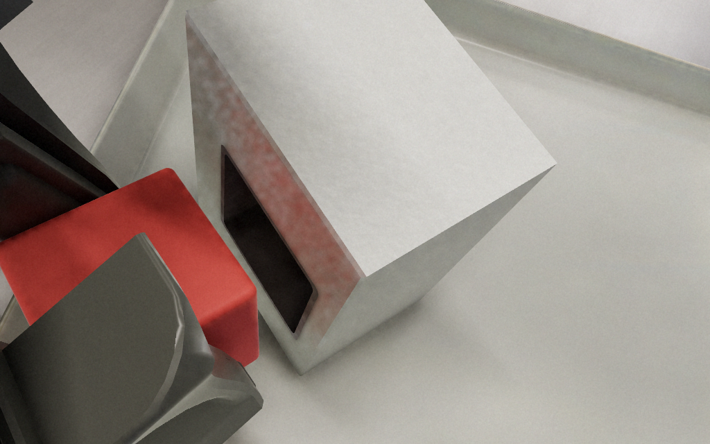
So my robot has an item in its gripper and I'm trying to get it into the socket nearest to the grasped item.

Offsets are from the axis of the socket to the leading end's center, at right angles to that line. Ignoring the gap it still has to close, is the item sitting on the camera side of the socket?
Yes
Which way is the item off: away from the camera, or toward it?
toward
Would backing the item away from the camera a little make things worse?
No
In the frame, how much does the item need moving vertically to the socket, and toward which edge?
1.5 mm, toward the bottom edge
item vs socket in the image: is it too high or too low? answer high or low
high
